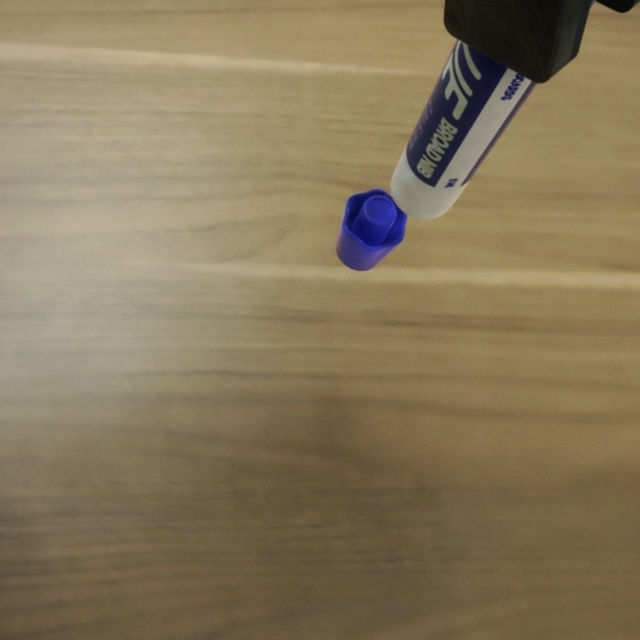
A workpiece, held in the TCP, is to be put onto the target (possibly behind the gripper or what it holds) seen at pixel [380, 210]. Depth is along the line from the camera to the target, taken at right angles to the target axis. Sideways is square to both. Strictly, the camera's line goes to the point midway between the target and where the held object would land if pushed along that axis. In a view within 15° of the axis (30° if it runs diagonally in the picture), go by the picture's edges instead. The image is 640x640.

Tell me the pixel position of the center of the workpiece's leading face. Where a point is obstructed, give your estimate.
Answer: (422, 190)

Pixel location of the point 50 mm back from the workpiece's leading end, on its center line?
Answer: (491, 71)

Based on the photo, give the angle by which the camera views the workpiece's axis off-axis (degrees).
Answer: 31°

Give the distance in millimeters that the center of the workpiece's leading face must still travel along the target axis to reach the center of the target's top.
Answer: 18.6 mm

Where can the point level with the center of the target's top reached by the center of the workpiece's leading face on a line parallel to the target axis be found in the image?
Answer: (403, 219)

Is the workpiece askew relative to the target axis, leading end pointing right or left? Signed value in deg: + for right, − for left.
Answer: +1

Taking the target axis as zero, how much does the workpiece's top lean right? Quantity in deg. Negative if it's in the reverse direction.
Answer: -1
